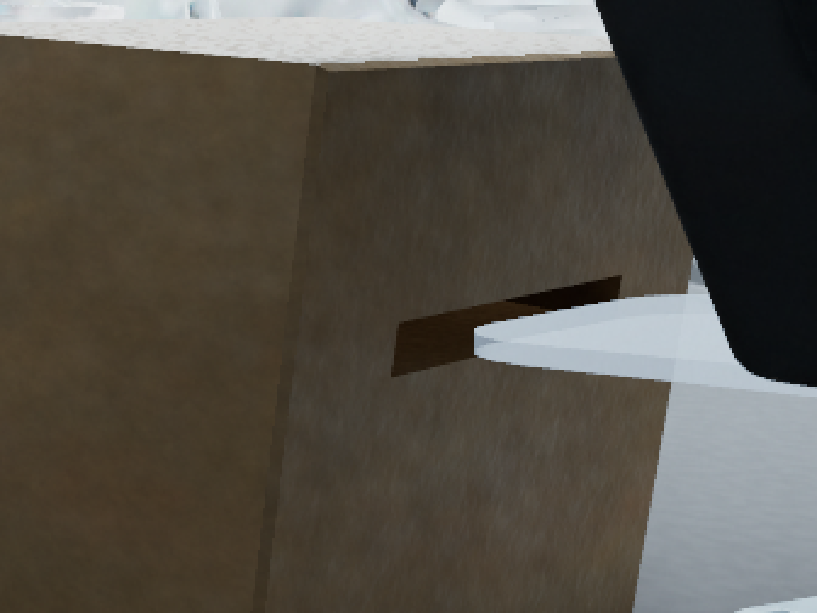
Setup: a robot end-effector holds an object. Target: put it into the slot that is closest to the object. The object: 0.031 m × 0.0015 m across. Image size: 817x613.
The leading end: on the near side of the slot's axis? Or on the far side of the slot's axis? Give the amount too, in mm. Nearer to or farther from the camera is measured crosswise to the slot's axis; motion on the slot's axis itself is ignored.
3.2 mm to the far side
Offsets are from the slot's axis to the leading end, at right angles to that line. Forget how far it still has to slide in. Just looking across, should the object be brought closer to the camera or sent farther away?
closer
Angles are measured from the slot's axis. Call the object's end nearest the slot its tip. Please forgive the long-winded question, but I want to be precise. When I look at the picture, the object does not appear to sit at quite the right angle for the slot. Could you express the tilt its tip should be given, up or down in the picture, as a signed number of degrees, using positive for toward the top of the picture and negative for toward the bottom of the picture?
+7°
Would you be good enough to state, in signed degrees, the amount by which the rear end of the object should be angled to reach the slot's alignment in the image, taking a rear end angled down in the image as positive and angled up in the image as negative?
+7°
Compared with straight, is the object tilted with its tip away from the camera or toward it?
It's tilted with its tip away from the camera.
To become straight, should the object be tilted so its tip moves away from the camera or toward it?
It should be tilted so its tip moves toward the camera.
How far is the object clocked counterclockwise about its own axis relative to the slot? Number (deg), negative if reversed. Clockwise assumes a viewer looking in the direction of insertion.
+1
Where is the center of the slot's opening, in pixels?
(515, 322)
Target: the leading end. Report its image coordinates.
(557, 320)
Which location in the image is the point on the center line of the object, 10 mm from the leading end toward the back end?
(697, 332)
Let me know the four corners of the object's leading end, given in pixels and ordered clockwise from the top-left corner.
(454, 330), (649, 293), (649, 312), (454, 350)
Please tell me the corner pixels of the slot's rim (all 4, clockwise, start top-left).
(398, 322), (622, 274), (614, 322), (391, 378)
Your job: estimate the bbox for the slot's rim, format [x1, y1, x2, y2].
[391, 274, 622, 378]
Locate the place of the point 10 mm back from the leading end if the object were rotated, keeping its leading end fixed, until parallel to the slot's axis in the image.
(701, 350)
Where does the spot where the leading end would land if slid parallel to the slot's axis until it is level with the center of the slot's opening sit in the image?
(536, 316)
